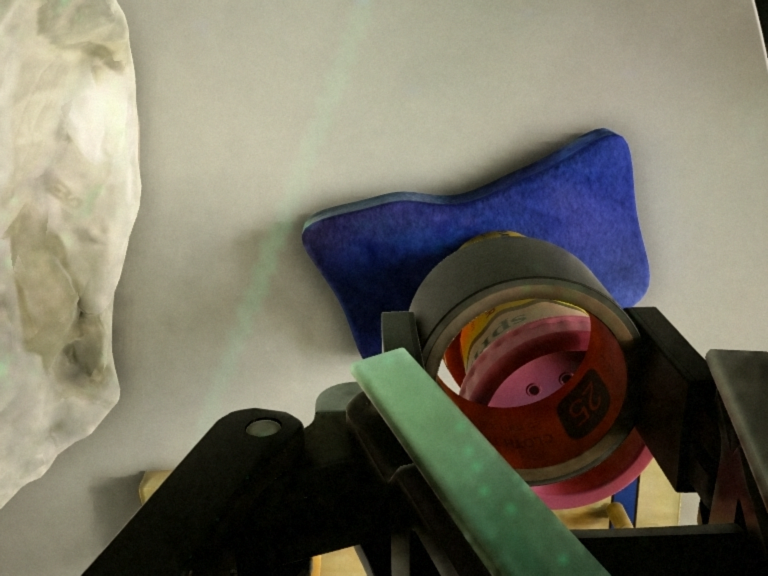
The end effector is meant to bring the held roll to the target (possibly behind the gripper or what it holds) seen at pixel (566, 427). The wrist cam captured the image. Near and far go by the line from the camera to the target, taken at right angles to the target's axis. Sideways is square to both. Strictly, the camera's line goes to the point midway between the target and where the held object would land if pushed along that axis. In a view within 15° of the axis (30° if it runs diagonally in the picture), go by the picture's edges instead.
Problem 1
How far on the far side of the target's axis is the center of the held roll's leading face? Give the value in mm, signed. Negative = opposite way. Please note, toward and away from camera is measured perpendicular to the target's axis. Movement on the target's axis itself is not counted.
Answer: -30.4
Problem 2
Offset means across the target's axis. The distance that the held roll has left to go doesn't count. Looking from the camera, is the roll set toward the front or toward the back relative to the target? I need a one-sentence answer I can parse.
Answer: It is set toward the front.
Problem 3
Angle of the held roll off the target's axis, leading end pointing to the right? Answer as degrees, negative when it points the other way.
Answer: 0
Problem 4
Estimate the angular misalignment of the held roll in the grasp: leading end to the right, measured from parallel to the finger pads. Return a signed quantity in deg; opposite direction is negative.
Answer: 0
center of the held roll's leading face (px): (507, 333)
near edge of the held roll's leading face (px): (466, 244)
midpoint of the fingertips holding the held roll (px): (513, 345)
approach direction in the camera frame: [-0.03, -0.36, 0.93]
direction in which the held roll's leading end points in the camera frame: [-0.04, -0.35, 0.94]
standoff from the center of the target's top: 2.6 mm
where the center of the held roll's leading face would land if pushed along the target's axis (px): (505, 328)
